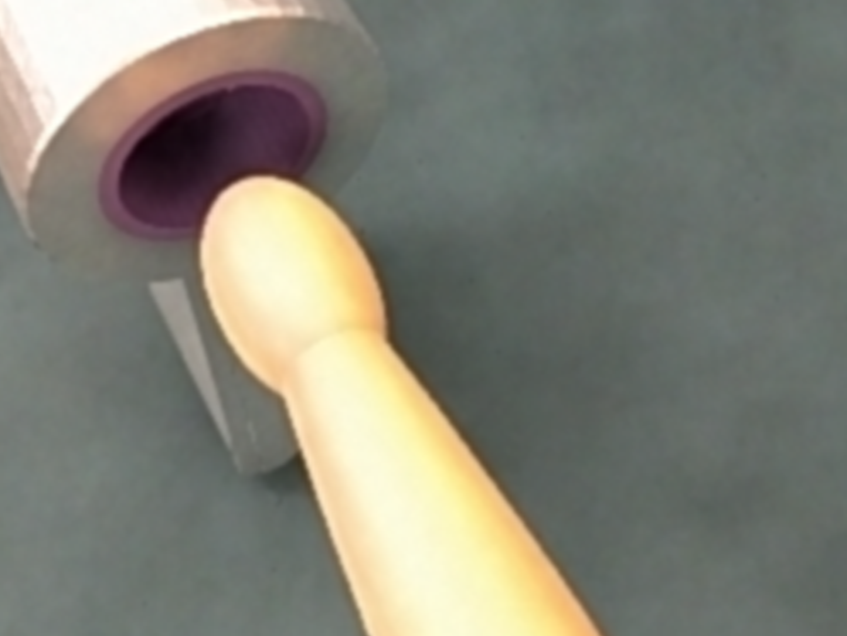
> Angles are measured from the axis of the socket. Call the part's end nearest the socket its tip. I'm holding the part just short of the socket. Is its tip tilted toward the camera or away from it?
Away from the camera.
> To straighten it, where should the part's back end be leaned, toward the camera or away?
It should be leaned away from the camera.
